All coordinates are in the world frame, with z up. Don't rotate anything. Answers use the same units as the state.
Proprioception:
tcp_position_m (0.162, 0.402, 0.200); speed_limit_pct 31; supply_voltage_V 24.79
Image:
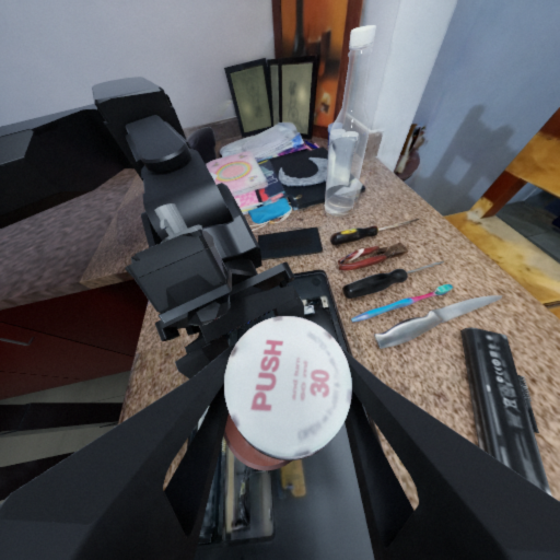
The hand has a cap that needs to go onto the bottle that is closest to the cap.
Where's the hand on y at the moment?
0.402 m
